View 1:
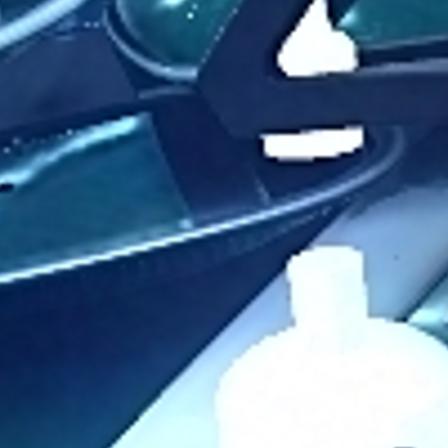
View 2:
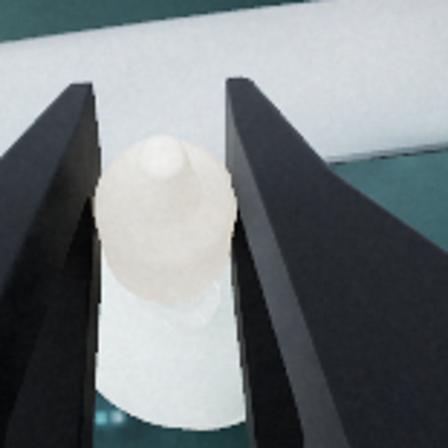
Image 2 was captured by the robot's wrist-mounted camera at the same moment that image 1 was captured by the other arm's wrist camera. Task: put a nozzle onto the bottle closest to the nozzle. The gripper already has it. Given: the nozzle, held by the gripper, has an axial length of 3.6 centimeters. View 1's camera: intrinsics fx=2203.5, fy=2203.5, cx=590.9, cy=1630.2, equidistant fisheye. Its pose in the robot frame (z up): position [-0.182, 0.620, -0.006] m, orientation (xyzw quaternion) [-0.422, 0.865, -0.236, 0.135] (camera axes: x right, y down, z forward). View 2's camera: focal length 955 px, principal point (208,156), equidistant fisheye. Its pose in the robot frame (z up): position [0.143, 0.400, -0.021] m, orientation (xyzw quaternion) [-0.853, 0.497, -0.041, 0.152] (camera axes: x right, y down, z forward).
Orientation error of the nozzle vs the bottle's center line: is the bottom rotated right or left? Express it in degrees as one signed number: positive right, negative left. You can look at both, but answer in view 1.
-1
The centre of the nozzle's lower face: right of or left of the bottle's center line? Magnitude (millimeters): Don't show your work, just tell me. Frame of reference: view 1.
0 mm
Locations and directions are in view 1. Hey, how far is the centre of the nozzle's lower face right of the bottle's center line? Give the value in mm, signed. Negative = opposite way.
0
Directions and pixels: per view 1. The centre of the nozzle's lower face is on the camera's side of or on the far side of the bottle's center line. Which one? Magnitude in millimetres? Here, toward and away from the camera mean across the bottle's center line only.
far side, 2 mm
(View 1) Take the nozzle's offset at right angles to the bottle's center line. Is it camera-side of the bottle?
No.
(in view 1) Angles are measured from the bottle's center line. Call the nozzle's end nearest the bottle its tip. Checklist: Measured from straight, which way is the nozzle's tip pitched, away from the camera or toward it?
The tip is pitched 5° toward the camera.
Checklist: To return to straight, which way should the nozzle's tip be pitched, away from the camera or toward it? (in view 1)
The tip should be pitched 5° away from the camera.
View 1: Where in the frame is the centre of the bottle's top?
(324,260)
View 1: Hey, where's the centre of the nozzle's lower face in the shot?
(313,145)
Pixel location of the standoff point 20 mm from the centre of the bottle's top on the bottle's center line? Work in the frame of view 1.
(312,162)
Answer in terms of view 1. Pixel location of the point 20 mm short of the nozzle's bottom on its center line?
(303,41)
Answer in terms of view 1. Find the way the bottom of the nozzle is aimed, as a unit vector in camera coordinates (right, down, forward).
[0.02, 0.59, 0.81]
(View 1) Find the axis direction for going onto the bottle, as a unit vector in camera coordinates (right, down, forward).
[0.03, 0.52, 0.85]
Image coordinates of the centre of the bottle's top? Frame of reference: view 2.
(170,277)
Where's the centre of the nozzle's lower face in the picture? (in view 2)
(167,240)
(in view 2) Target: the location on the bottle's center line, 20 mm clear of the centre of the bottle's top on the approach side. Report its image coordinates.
(153,250)
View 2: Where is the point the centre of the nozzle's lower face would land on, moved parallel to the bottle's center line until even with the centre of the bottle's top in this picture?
(185,271)
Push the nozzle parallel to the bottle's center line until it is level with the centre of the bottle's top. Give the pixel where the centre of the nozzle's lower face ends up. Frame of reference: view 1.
(325,255)
